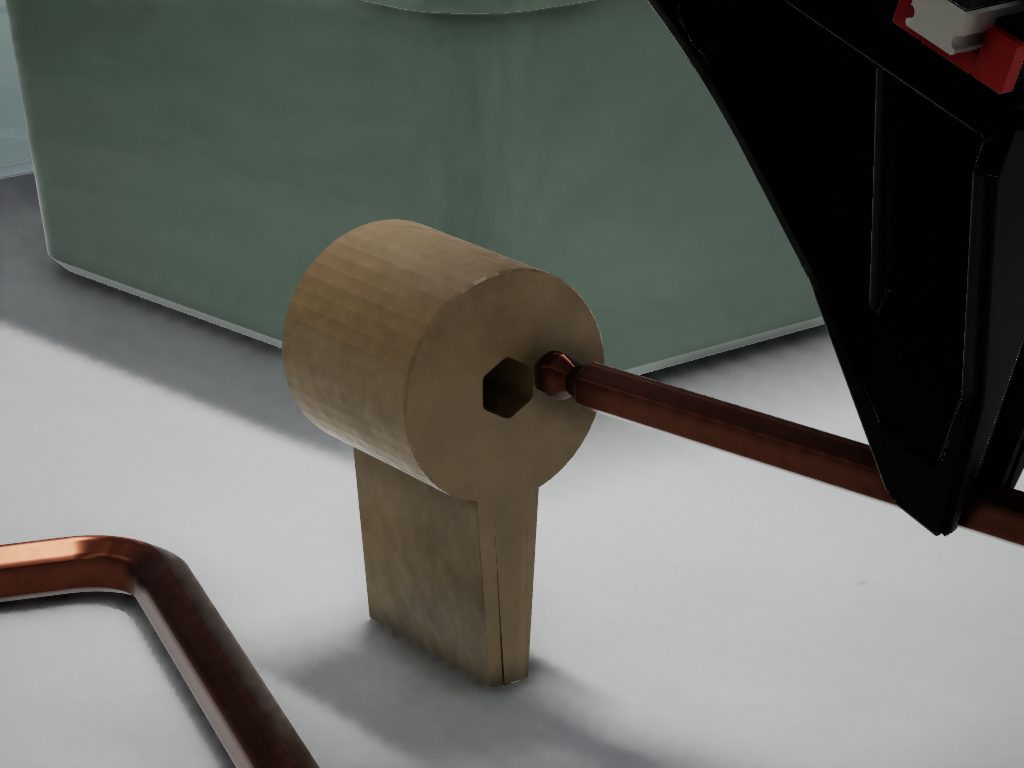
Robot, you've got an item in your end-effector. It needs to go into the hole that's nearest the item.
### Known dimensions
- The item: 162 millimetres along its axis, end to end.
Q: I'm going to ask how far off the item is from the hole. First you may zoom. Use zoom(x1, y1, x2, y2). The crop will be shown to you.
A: zoom(470, 220, 730, 480)
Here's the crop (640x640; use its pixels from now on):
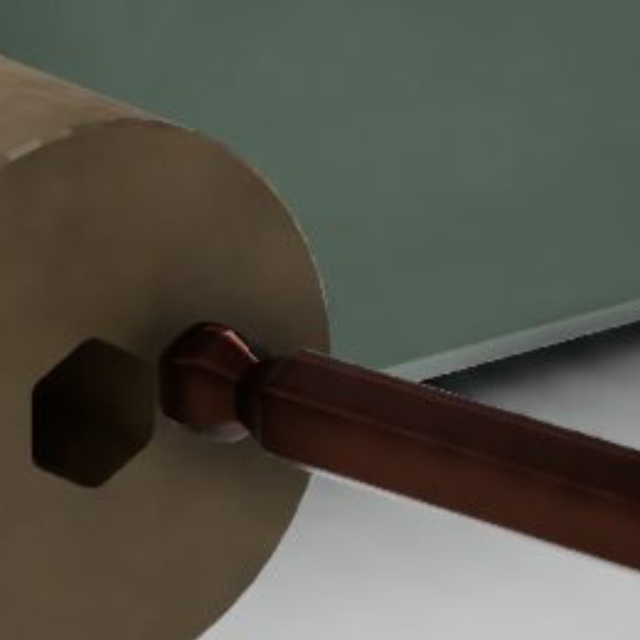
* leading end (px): (178, 370)
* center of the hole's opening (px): (93, 413)
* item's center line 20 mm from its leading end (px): (373, 431)
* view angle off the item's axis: 45°
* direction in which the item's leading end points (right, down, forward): [-0.67, -0.21, 0.71]
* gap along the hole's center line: 3 mm
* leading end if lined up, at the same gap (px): (113, 422)
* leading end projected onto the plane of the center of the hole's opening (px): (157, 361)
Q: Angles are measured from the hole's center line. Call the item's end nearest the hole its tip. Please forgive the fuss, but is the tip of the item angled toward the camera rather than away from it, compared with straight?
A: Yes
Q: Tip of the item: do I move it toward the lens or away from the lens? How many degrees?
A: Away from the lens, 6°
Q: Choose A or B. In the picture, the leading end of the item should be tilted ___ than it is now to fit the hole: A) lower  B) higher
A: B
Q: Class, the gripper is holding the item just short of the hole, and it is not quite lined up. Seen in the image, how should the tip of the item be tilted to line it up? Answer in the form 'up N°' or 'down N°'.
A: up 4°
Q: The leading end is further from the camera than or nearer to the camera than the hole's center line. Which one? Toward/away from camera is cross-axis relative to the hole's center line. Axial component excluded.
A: further
